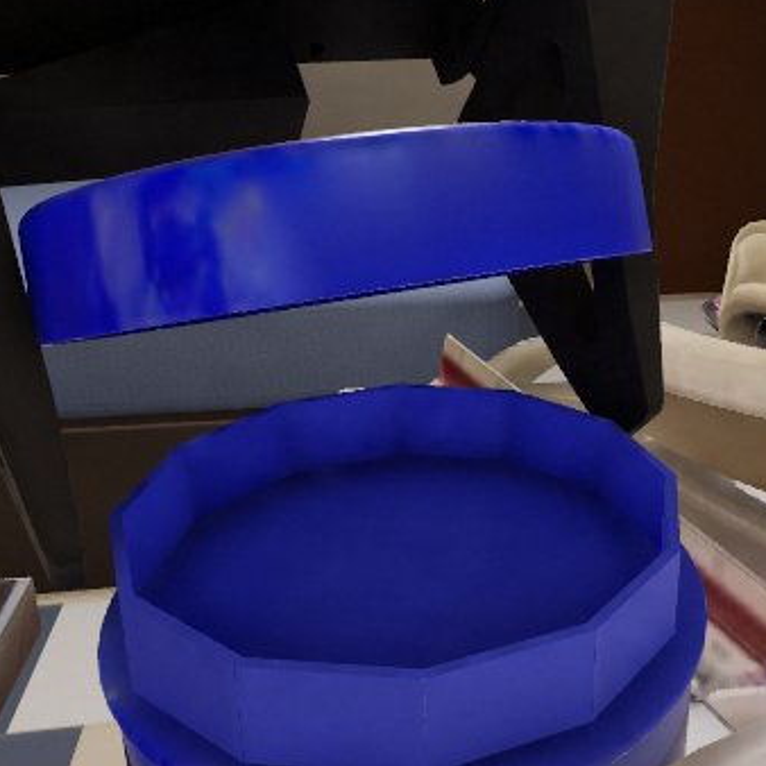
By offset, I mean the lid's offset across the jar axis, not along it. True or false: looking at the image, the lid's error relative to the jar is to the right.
False
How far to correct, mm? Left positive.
-4.4 mm
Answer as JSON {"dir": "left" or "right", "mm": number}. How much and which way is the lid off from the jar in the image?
{"dir": "left", "mm": 4.4}
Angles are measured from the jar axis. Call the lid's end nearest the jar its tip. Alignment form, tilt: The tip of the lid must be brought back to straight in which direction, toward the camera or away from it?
The tip must be brought back 19° away from the camera.
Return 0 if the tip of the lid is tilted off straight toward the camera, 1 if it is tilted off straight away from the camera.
0
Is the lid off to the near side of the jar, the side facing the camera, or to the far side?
far
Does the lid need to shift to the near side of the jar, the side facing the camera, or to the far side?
near
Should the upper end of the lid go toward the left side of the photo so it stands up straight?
No
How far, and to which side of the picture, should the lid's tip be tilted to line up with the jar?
7° to the left
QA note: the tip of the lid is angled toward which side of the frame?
Right
